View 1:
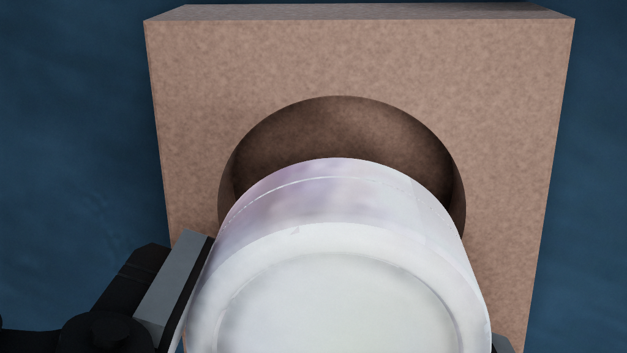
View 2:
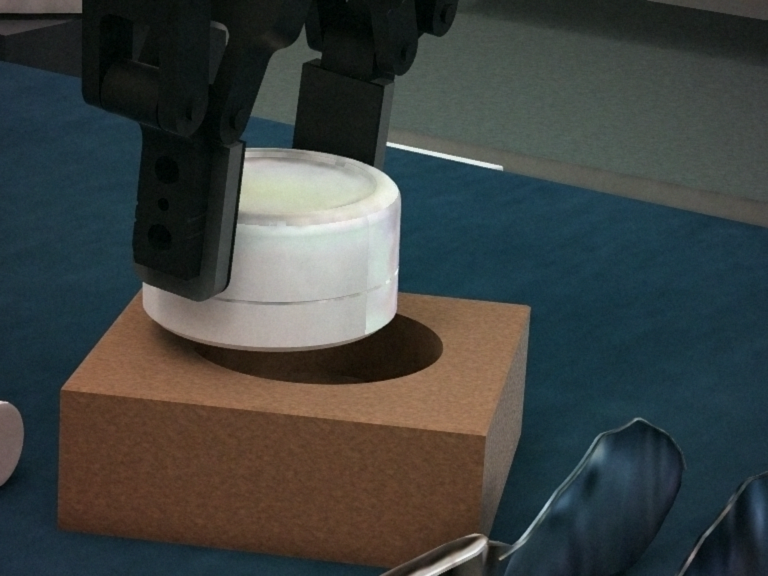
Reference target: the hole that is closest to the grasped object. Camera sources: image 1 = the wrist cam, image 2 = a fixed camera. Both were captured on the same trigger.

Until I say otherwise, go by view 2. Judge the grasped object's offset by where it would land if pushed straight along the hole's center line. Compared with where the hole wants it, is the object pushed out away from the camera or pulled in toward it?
Pushed out
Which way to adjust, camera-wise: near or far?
Near.
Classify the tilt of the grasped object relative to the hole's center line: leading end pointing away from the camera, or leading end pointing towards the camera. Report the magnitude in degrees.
1.2 degrees away
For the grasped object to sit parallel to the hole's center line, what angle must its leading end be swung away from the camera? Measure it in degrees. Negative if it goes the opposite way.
-1.2
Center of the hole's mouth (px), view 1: [339, 216]
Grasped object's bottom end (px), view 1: [337, 270]
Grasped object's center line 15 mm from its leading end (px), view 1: [337, 308]
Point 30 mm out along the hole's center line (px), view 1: [335, 285]
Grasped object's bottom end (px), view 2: [269, 310]
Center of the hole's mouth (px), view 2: [315, 340]
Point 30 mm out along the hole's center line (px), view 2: [321, 217]
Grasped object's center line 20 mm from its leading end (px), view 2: [271, 229]
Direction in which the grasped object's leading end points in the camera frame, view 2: [-0.04, 0.94, 0.33]
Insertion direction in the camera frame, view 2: [-0.06, 0.95, 0.31]
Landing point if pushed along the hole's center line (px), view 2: [268, 334]
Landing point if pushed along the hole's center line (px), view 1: [338, 256]
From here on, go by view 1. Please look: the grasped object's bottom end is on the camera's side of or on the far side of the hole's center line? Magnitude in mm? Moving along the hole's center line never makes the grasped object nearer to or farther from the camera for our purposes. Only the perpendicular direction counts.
11.3 mm to the far side
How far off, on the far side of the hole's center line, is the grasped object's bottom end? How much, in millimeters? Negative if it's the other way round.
11.3
